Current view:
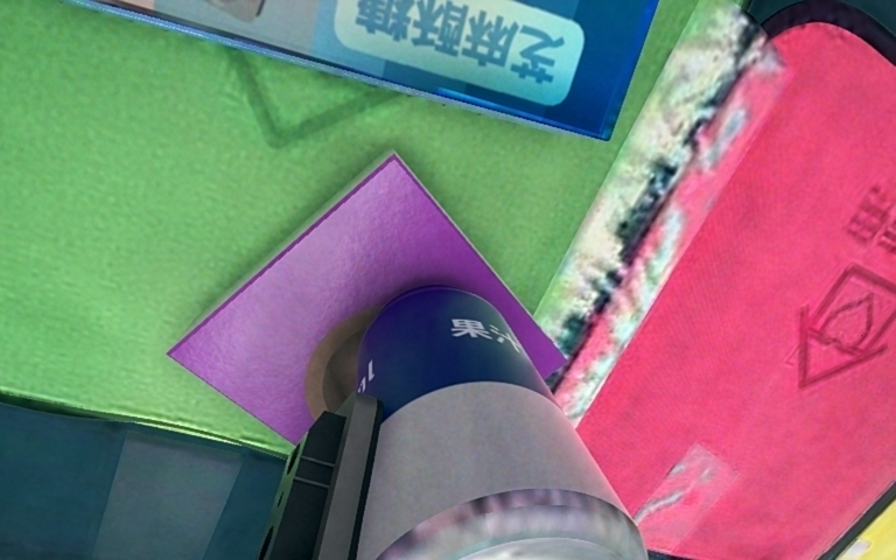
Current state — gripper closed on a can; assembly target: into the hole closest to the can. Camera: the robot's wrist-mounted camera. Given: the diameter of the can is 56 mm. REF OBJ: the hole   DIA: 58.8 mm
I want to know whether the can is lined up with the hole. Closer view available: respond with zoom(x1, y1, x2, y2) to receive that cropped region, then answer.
zoom(170, 40, 690, 560)
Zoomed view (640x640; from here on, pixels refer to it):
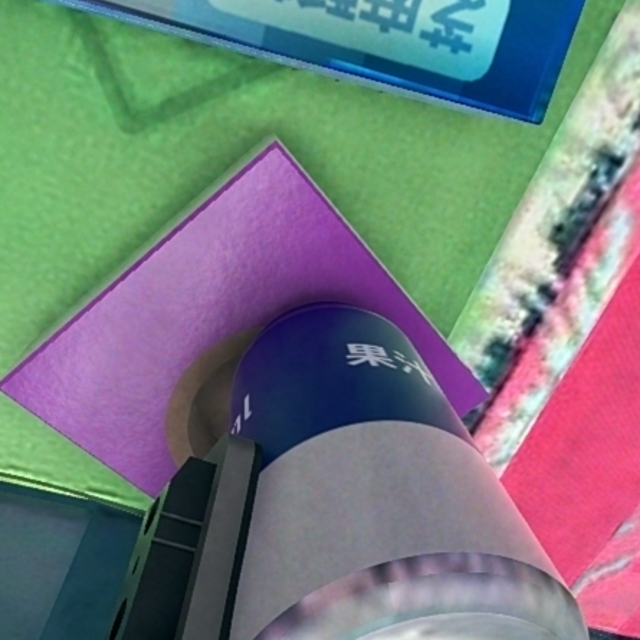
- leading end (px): (323, 374)
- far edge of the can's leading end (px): (333, 438)
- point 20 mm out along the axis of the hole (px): (285, 466)
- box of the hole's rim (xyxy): [187, 344, 370, 497]
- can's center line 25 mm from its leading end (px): (336, 421)
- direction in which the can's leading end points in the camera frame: [-0.17, -0.36, 0.92]
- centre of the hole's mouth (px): (281, 425)
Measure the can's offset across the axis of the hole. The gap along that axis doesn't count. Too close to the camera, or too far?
Too close.
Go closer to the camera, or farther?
Farther.
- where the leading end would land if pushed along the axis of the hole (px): (322, 370)
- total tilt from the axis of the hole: 1°
